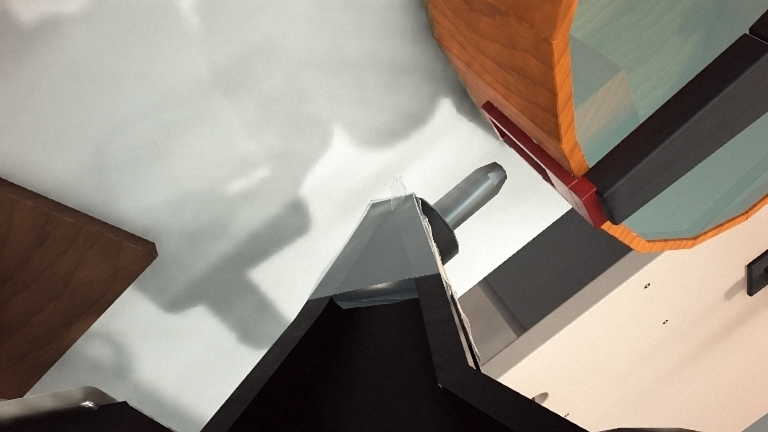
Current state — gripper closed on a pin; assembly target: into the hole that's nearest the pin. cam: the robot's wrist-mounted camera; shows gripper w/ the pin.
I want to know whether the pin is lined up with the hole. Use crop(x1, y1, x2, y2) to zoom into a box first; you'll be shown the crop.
crop(350, 80, 600, 330)
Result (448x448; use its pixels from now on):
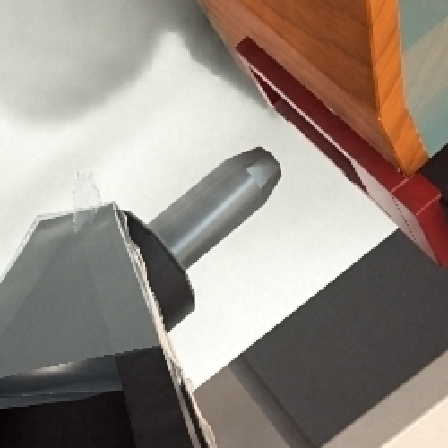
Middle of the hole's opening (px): (308, 129)
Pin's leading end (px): (269, 160)
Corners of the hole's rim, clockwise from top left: (251, 68), (347, 158), (368, 193), (274, 104)
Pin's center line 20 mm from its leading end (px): (162, 249)
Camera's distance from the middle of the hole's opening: 16.6 cm
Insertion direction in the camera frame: [0.75, -0.65, -0.12]
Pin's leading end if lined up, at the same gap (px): (264, 166)
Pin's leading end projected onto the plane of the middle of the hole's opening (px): (317, 120)
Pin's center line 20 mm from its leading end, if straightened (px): (159, 253)
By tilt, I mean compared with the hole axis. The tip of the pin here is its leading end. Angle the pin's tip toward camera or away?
toward
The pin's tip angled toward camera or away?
away
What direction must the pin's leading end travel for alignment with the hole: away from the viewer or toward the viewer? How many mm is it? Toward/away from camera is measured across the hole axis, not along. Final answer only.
Away, 13 mm
